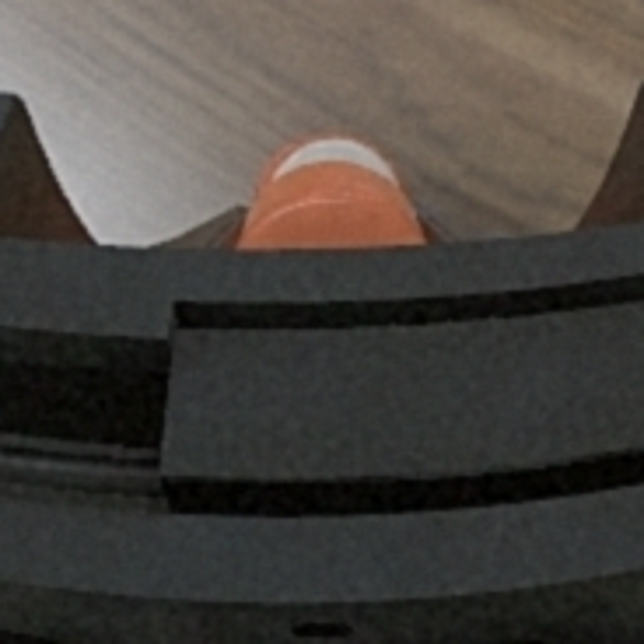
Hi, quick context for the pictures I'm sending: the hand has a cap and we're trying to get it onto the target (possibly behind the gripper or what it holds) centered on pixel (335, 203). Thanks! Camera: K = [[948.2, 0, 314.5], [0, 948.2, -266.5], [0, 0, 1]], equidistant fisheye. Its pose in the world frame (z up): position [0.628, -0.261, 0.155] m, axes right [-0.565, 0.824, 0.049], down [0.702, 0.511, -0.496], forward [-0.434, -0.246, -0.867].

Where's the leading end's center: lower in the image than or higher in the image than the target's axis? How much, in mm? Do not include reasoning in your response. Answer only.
lower, 6.7 mm
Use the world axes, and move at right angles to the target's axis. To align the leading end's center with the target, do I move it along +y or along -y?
-y
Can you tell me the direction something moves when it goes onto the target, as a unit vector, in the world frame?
[0.00, 0.00, -1.00]
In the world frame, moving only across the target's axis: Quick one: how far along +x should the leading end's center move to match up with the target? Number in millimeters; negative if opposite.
-6.4
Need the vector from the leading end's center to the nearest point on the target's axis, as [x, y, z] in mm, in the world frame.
[-6.4, -2.7, 0.0]
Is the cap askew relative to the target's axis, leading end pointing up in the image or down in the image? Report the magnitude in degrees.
Unclear from this view: somewhere between 35° up and 34° down. I'd look again from closer, or from another side.
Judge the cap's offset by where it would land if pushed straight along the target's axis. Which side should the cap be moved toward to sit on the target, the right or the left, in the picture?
right
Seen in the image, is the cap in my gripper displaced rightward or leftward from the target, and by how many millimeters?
Leftward, 1.4 mm
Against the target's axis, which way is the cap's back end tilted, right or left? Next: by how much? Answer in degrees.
Hard to tell from this view: probably between 21° left and 46° right. I'd look again from closer, or from another side.
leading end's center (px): (331, 243)
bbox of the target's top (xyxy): [267, 139, 402, 268]
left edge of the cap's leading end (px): (243, 241)
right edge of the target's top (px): (402, 202)
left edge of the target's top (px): (267, 203)
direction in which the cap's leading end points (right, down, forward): [0.02, 0.29, 0.96]
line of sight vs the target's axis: 4°
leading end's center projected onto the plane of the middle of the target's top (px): (327, 242)
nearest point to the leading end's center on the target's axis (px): (340, 201)
